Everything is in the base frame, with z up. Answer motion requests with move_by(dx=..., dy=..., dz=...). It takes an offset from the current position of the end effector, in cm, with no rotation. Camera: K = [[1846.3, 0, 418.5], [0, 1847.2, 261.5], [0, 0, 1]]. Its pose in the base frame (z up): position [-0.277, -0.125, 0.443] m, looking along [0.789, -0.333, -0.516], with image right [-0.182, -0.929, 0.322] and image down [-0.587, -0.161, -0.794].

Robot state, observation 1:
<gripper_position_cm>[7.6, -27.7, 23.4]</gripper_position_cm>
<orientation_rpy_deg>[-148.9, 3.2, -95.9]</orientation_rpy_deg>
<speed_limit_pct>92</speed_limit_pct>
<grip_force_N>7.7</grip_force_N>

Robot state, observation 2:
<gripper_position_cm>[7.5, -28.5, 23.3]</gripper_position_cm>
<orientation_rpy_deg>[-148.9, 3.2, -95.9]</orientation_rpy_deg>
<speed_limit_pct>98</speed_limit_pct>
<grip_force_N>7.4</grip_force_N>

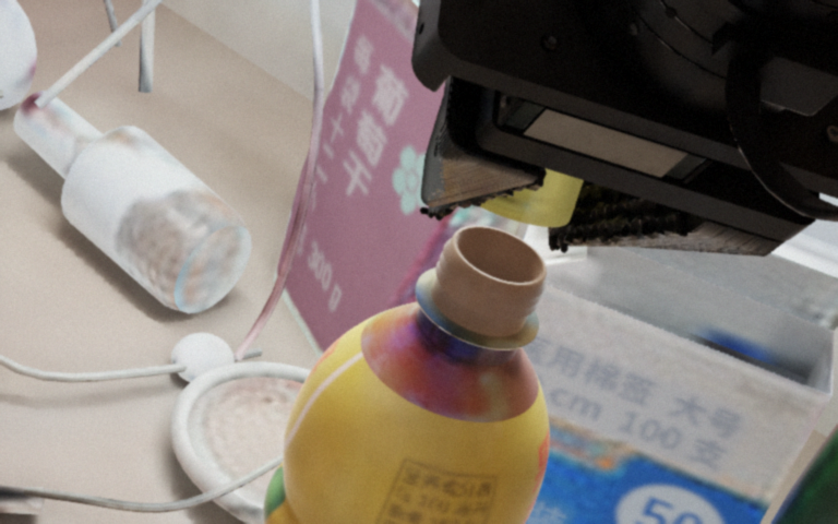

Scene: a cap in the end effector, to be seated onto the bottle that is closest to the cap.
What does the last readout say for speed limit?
98%

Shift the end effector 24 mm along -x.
move_by(dx=-2.4, dy=0.0, dz=0.0)
